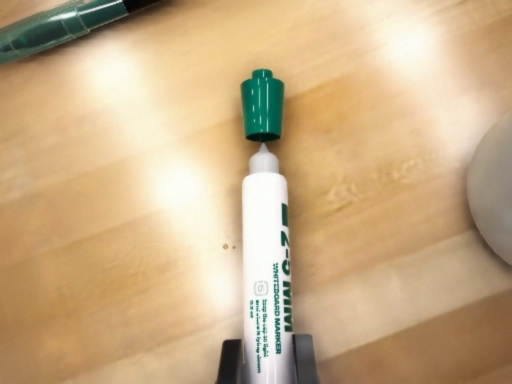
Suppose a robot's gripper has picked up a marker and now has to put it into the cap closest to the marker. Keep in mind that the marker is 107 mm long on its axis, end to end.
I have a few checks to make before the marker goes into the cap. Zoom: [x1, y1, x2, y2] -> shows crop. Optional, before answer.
[200, 100, 370, 270]
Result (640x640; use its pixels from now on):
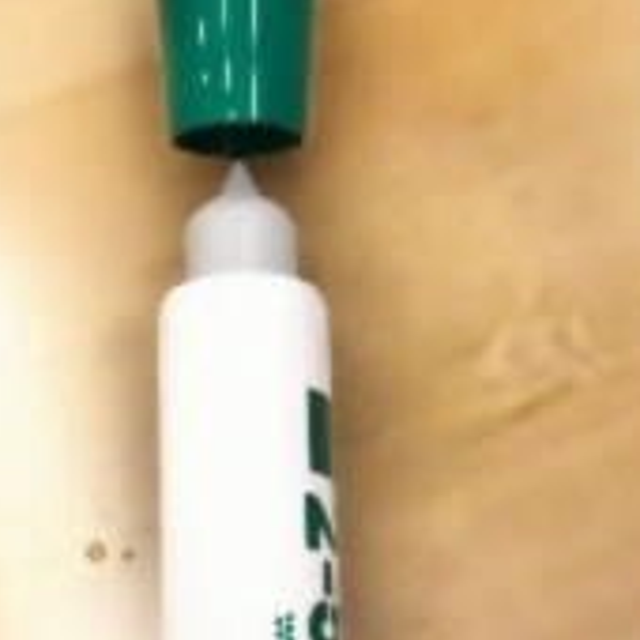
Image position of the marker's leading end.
(238, 164)
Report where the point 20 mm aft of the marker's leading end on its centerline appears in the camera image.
(243, 341)
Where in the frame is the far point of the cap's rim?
(238, 156)
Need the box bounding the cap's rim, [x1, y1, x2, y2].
[173, 123, 302, 156]
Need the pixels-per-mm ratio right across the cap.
9.4
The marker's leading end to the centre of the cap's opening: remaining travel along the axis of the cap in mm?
2 mm
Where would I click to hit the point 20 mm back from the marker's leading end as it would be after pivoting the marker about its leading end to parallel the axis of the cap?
(241, 348)
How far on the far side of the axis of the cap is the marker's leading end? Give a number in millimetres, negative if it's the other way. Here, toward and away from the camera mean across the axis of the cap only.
2
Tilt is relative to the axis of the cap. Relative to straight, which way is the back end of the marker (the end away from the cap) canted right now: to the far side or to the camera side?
Camera side
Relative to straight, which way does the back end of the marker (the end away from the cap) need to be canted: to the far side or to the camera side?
Far side
